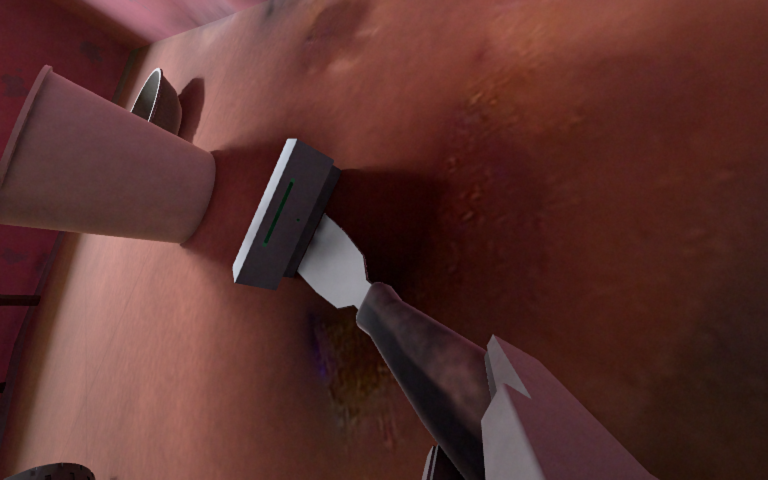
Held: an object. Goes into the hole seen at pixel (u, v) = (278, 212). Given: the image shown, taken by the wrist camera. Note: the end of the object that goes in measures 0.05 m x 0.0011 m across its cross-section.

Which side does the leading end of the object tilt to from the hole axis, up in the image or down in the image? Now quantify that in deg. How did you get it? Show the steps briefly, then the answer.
Leading end at (311, 242)
50 mm back along its center line: (337, 268)
If it were straight, that would be at (335, 268)
The difference has a component of 0.7 px down in the image
At about 1.46 px/mm, that's 0.7 / 1.46 = 0.5 mm
Its tail end leans asin(0.5 / 50) = 1° that way, so its leading end points up in the image
=> 1 degree up
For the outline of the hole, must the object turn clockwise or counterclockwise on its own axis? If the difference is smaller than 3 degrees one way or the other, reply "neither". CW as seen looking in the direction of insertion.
neither
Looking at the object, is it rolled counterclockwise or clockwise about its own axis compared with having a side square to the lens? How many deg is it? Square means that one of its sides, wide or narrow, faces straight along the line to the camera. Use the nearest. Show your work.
Across its leading end, its midline runs from (297, 271) to (324, 212)
Square to the camera, that would run from (285, 265) to (335, 220)
So it's rolled about 24° counterclockwise
=> 24 degrees counterclockwise
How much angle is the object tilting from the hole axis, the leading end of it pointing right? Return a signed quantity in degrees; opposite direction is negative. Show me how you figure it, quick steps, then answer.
Leading end at (311, 242)
50 mm back along its center line: (337, 268)
If it were straight, that would be at (335, 268)
The difference has a component of 1.7 px right
At about 1.6 px/mm, that's 1.7 / 1.6 = 1.1 mm
Its tail end leans asin(1.1 / 50) = 1° that way, so its leading end points left
=> -1
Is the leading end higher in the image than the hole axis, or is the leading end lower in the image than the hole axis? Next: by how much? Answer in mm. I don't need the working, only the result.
20.9 mm lower
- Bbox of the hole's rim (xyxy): [265, 181, 292, 243]
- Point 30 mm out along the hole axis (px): (287, 223)
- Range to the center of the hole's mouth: 21.3 cm
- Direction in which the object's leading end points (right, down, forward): [-0.54, -0.31, 0.78]
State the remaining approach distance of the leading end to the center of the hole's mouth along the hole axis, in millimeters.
Hard to tell from this far: roughly 7 to 29 mm. A closer look would settle it.
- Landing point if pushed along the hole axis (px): (303, 234)
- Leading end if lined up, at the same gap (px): (284, 219)
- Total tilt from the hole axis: 1 degree
